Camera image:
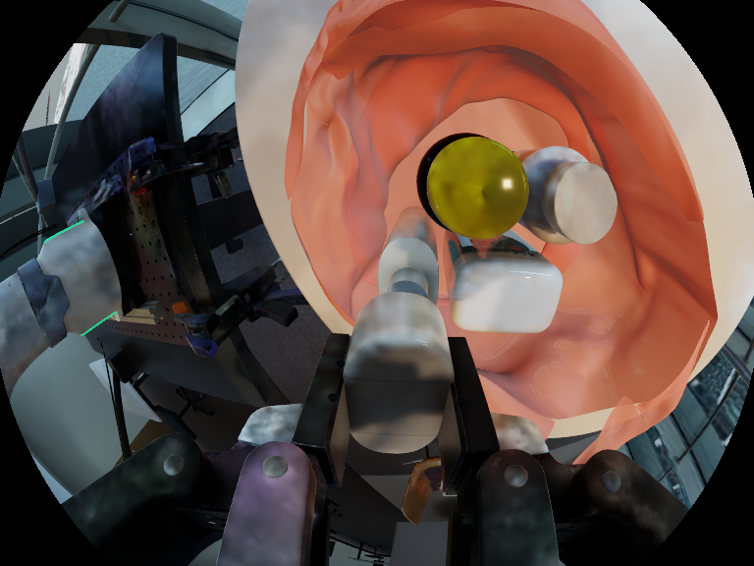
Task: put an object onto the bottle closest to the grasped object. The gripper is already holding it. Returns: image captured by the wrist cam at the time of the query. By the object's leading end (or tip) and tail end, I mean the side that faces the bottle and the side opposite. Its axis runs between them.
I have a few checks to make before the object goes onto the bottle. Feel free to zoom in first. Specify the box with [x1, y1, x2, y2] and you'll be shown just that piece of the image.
[280, 250, 520, 490]
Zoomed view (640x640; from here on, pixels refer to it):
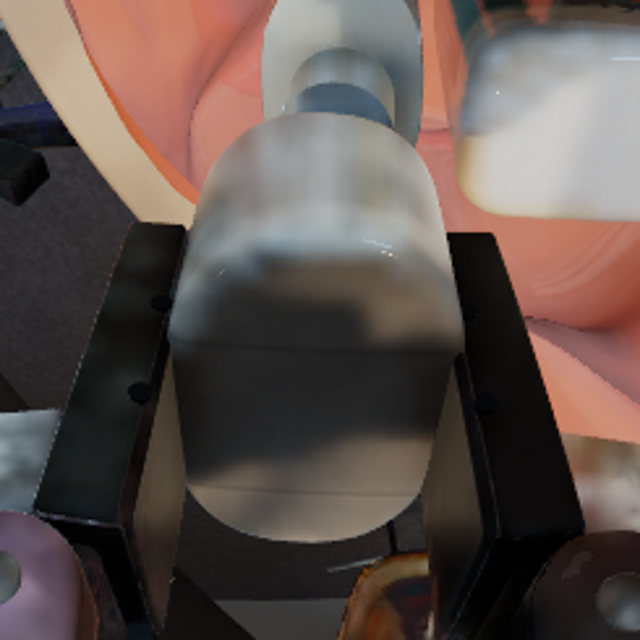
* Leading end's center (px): (313, 290)
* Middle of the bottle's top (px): (335, 135)
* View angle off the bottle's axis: 29 degrees
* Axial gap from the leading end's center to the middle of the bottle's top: 34.4 mm
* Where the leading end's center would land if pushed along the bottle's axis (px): (335, 144)

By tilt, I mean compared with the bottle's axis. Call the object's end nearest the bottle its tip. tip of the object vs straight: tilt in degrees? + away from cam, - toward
+2°

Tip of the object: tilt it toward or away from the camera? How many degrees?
Toward, 2°

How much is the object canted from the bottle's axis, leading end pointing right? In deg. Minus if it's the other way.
-5

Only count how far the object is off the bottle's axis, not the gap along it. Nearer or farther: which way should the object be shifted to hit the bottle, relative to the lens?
Nearer

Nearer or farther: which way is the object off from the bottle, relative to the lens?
Farther
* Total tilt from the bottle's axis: 5 degrees
